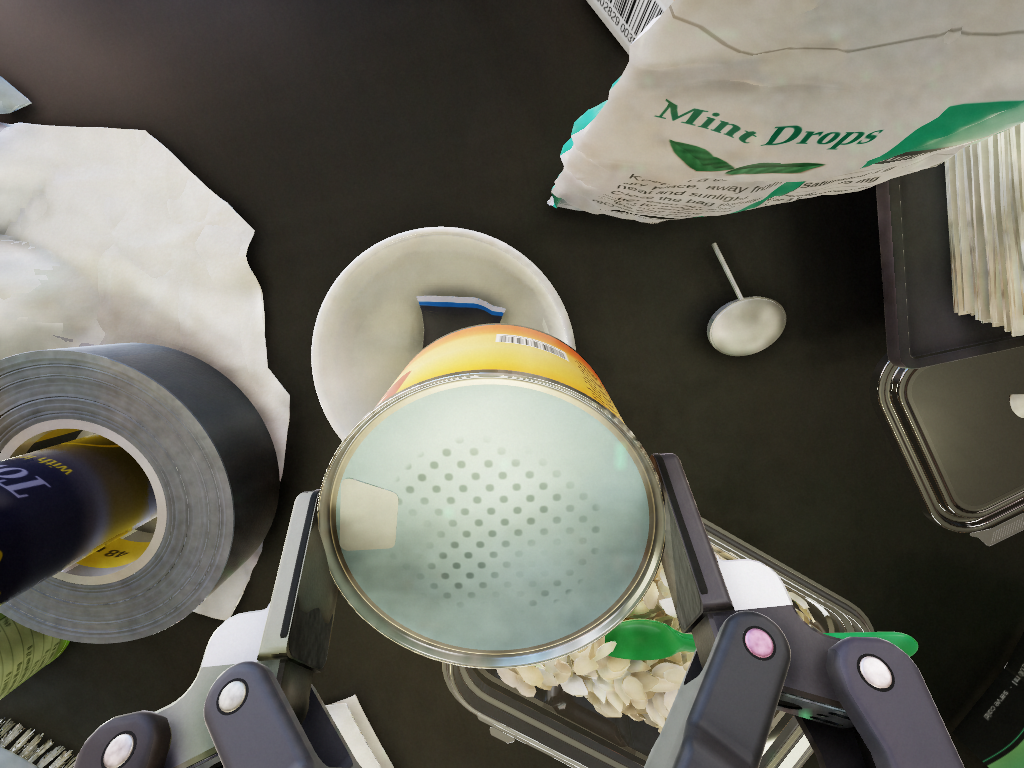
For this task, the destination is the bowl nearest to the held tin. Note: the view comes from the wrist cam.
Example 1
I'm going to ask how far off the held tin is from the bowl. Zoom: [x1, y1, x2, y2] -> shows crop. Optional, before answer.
[230, 130, 850, 750]
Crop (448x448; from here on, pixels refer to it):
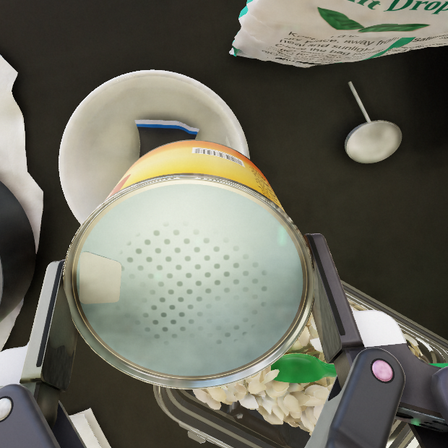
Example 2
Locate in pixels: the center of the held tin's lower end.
x=194, y=221
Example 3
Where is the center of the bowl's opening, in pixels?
x=154, y=169
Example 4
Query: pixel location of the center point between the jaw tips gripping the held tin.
x=187, y=230
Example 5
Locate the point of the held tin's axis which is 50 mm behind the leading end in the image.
x=190, y=279
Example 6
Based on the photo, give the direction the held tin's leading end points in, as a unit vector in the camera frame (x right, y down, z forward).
[0.00, -0.32, 0.95]
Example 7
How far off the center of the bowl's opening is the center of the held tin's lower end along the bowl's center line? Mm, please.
Unclear from nearly end-on: roughly 18 to 40 mm. A look from the side would help.
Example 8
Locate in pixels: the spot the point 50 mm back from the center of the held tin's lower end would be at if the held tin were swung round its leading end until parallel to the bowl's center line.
x=190, y=257
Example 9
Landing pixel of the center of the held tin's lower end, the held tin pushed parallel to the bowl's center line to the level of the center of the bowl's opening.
x=196, y=205
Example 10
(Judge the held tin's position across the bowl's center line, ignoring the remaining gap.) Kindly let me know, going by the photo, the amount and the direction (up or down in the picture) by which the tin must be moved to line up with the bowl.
Up, 22.3 mm
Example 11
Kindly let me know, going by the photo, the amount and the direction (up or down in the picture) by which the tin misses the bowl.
Down, 22.3 mm
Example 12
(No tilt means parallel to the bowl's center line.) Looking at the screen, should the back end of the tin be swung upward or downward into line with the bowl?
upward
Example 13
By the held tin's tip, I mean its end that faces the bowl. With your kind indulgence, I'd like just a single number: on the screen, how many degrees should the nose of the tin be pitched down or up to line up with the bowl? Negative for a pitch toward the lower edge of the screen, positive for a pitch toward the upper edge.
-9.9°
